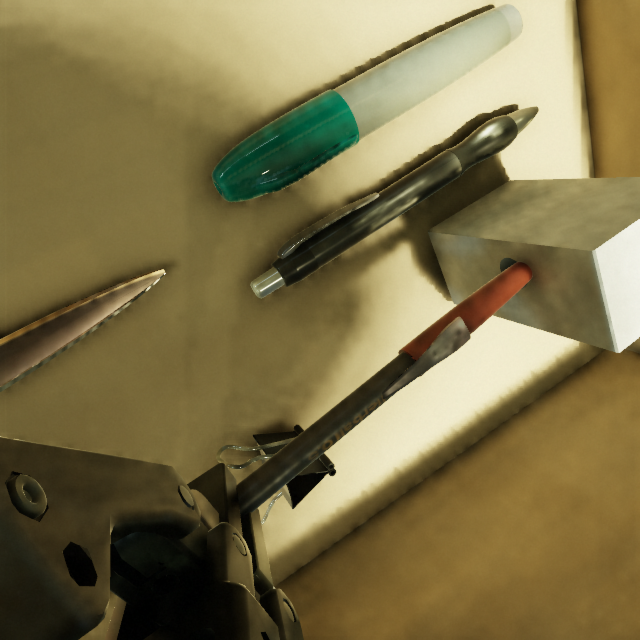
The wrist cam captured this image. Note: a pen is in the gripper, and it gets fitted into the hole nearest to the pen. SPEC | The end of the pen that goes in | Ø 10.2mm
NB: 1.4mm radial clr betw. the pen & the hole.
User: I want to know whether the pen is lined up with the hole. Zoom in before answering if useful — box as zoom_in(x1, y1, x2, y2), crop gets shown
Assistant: zoom_in(430, 180, 580, 330)
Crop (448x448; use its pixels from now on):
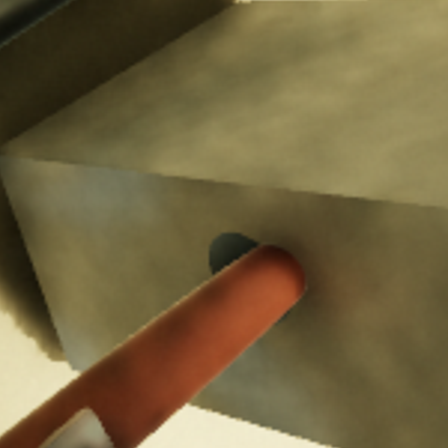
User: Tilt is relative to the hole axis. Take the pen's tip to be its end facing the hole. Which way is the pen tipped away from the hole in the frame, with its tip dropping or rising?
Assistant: rising
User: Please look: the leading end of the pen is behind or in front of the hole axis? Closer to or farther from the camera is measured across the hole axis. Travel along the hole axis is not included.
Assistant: In front
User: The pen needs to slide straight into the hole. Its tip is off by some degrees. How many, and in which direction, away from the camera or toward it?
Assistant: 2 degrees, away from the camera.
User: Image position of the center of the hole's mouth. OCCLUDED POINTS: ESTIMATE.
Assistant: (248, 279)
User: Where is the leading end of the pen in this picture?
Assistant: (281, 269)
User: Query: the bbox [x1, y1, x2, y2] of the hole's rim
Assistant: [208, 232, 291, 325]
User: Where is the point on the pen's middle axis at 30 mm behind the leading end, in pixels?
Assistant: (104, 413)
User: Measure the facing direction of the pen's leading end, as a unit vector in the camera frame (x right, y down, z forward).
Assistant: [0.77, -0.57, 0.29]
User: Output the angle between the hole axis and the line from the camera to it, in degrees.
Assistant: 56°
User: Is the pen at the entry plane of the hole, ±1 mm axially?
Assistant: Yes
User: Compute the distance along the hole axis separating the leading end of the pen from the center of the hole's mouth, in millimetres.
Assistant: 0.8 mm
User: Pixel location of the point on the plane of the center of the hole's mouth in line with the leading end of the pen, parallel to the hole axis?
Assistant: (286, 266)
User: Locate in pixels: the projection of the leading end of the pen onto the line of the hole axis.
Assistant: (244, 282)
